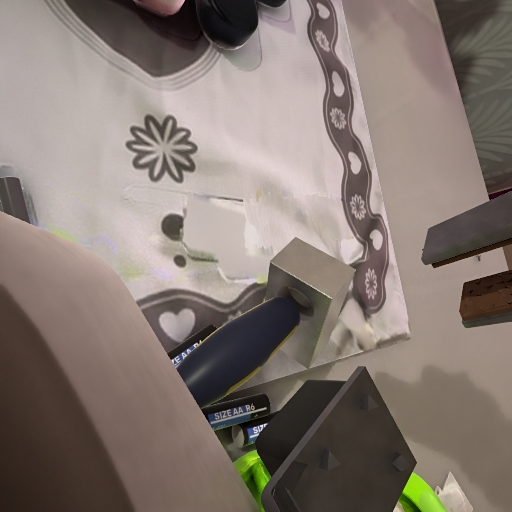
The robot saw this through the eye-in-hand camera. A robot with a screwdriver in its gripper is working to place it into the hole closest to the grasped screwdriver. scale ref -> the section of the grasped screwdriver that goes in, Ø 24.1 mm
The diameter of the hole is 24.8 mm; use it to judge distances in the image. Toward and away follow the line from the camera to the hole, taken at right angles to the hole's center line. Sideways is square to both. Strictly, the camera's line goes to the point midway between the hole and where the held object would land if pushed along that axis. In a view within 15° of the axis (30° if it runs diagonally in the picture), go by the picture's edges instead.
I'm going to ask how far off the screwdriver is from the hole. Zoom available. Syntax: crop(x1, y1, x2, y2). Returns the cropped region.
crop(180, 250, 380, 450)
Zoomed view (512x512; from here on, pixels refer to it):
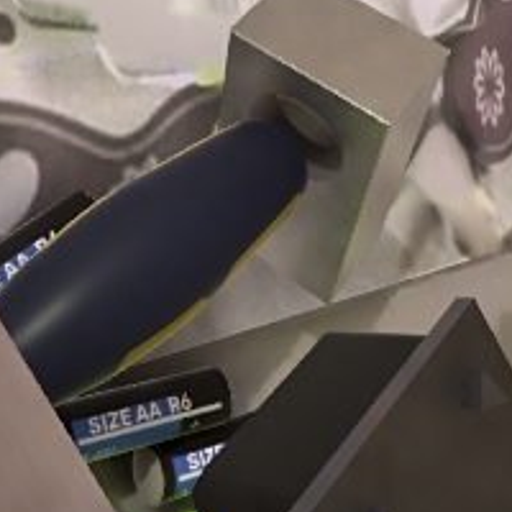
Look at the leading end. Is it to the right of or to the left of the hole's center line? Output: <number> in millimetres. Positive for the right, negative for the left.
-0.5
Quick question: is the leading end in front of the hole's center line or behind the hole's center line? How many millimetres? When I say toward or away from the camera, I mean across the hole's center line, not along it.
Behind, 4.5 mm
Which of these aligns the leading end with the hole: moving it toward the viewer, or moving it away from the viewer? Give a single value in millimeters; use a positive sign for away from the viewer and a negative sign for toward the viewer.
-4.5
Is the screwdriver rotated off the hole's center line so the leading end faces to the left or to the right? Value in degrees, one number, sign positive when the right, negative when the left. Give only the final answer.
9
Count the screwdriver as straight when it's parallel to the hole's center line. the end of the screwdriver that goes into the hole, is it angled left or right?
right
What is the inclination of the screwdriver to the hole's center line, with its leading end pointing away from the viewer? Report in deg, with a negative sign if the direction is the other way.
2
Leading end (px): (278, 154)
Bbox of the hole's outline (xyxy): [249, 93, 343, 181]
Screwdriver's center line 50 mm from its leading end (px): (111, 284)
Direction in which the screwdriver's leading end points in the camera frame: [0.70, -0.43, 0.57]
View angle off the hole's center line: 56 deg
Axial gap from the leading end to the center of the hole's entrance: 3.3 mm
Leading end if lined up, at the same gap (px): (286, 147)
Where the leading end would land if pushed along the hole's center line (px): (286, 144)
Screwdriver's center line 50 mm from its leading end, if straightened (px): (135, 315)
